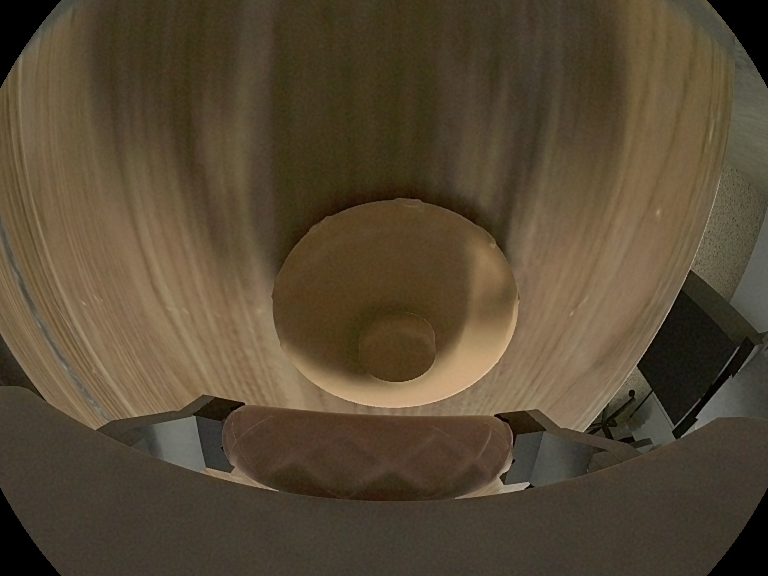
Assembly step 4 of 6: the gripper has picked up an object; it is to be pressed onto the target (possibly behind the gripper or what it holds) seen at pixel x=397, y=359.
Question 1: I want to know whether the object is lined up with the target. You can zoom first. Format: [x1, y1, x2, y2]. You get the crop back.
[200, 160, 610, 570]
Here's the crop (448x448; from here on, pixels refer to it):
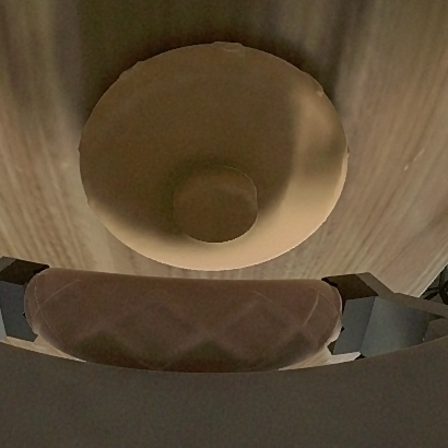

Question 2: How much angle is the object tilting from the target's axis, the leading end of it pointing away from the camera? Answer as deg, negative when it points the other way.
-31.5

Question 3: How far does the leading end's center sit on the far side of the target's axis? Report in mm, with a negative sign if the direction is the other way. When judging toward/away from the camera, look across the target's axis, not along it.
0

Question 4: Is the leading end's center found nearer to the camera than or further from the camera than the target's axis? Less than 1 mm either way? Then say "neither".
neither

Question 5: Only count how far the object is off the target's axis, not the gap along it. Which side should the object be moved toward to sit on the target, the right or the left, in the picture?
right

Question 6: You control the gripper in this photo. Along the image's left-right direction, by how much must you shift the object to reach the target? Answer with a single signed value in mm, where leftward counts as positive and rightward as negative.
-8 mm
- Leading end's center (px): (184, 281)
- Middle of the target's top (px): (215, 218)
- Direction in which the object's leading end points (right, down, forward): [0.03, -0.90, 0.44]
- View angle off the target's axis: 46.1 degrees
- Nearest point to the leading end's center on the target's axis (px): (217, 281)
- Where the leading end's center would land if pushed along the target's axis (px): (188, 217)
